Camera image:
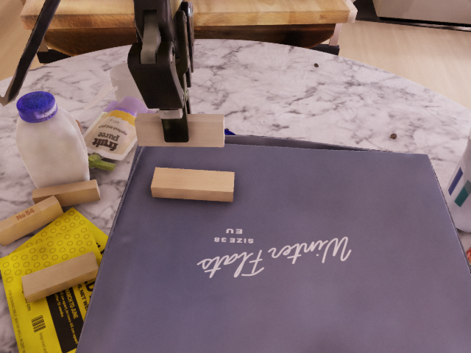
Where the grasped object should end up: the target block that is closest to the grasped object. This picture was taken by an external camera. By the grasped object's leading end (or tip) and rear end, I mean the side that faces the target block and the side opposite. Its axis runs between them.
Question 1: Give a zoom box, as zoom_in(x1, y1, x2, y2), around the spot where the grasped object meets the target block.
zoom_in(70, 60, 270, 260)
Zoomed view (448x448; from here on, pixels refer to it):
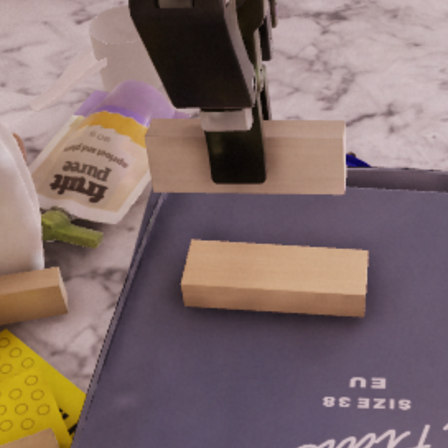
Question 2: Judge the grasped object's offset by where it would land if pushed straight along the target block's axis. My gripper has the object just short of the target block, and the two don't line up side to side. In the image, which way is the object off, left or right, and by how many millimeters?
Left, 8.1 mm
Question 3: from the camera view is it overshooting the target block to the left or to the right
to the left
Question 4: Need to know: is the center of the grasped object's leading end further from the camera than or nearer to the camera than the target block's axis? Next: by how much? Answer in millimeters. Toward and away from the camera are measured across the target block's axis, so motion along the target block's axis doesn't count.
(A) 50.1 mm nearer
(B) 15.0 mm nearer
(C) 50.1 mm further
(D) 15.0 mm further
D
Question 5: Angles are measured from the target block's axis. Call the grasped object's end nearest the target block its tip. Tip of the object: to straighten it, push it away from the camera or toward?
Away
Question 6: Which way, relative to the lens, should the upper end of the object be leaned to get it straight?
Toward the lens
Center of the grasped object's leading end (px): [251, 184]
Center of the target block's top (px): [276, 266]
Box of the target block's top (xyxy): [179, 238, 368, 296]
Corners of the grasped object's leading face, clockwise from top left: [160, 173], [346, 175], [344, 195], [152, 192]
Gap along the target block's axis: 33.5 mm
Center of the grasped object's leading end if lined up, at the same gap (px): [273, 209]
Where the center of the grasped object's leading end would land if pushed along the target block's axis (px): [255, 241]
